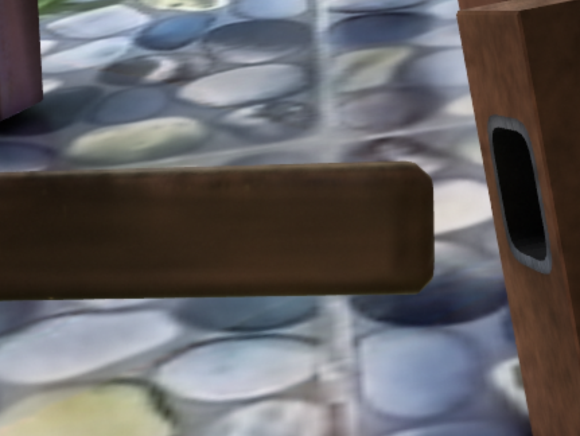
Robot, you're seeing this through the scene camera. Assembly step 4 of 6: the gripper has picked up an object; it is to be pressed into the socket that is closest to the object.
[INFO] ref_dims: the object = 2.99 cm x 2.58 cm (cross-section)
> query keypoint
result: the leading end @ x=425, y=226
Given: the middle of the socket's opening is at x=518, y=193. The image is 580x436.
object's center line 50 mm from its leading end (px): x=174, y=229
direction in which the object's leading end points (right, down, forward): [0.99, -0.01, 0.14]
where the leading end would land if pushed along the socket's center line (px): x=524, y=205

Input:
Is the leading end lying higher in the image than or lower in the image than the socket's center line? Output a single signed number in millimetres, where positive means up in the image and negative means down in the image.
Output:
-3

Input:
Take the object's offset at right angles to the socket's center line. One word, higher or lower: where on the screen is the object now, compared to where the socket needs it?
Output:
lower

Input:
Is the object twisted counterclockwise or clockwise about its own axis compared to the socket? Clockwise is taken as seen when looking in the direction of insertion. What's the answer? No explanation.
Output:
counterclockwise

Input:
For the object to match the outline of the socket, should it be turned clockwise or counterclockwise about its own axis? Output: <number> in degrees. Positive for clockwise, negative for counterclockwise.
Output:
3

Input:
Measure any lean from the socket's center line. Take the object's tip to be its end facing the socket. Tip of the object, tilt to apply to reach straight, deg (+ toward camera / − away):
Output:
-3°

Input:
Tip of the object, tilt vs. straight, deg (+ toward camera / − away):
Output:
3°
